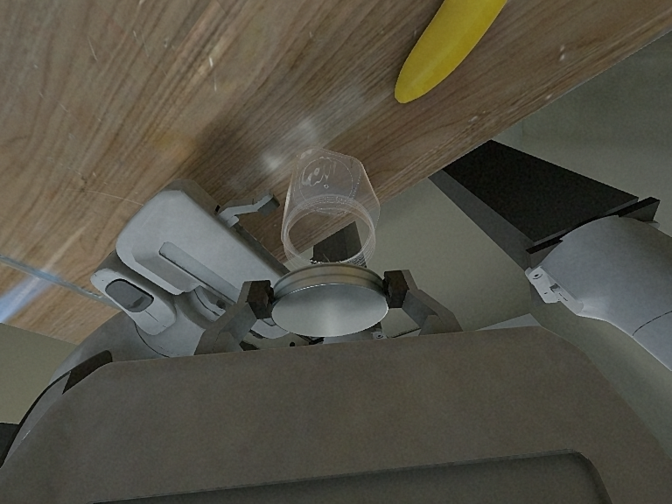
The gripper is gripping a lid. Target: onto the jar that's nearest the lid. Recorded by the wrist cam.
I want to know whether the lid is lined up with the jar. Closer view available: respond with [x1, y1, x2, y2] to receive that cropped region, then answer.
[220, 170, 440, 390]
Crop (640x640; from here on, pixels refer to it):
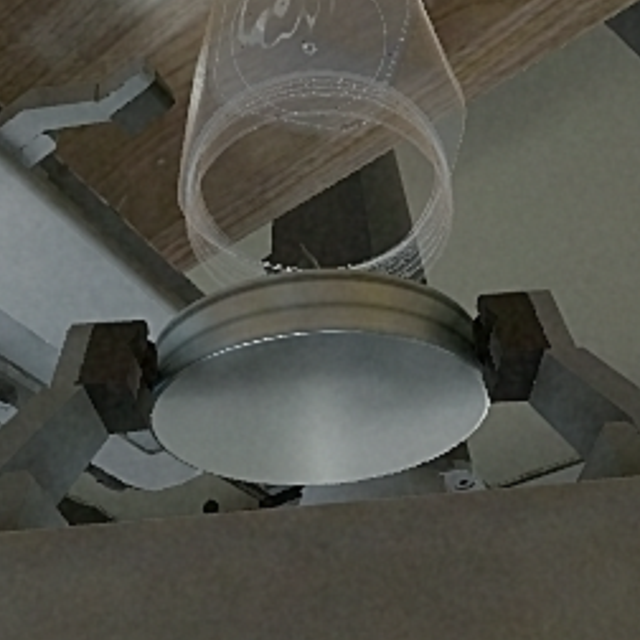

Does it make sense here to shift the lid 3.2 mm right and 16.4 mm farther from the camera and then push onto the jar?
No. That move goes the wrong way. Swing the lid's rear end 8 degrees closer to the camera, pivoting on its leading end. Move the lid 3.2 mm right and 16.4 mm closer to the camera. Then slide it straight on.
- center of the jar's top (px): (321, 228)
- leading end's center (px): (318, 369)
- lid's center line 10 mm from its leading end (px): (320, 404)
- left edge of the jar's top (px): (187, 236)
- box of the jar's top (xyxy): [185, 109, 453, 319]
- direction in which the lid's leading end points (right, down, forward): [-0.07, -0.75, 0.66]
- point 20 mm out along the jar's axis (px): (325, 277)
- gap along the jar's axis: 36.8 mm
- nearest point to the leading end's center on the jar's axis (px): (328, 325)
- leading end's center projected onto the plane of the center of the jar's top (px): (313, 271)
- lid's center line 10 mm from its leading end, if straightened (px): (320, 401)
